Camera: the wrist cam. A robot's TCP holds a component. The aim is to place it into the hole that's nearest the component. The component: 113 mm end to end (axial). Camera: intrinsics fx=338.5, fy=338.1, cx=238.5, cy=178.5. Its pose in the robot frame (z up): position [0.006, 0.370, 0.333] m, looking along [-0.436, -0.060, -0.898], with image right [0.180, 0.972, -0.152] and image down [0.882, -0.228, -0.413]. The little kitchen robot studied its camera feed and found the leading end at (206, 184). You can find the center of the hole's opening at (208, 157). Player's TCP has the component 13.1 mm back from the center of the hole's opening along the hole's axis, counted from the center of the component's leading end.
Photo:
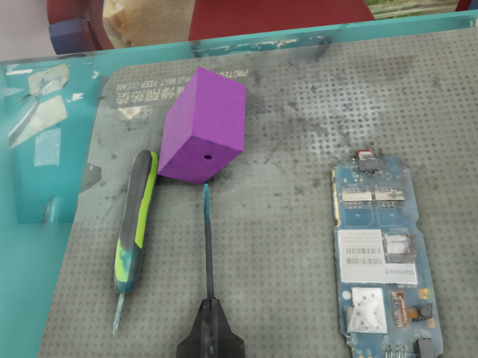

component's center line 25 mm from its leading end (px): (207, 227)
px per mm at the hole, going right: 1.8
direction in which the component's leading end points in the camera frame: [-0.07, -0.95, 0.32]
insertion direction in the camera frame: [0.03, -0.91, 0.41]
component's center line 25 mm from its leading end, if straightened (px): (202, 226)
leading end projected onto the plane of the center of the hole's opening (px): (207, 163)
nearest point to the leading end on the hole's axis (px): (206, 178)
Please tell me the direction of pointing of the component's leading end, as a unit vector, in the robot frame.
[-0.98, 0.13, 0.12]
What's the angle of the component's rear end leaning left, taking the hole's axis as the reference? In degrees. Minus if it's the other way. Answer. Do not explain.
-7
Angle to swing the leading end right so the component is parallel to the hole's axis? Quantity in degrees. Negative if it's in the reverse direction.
+7
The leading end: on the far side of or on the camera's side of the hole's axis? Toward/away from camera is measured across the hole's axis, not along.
far side
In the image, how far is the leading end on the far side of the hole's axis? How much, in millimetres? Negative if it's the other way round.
+8.3
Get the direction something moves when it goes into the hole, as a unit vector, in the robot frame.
[-0.98, 0.22, 0.00]
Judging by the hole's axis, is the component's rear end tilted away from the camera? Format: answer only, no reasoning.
yes
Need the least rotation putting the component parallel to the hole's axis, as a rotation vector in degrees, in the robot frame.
[-1, -7, -5]
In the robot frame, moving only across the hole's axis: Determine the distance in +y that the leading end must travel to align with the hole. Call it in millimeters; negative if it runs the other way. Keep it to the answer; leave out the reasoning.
+2.2
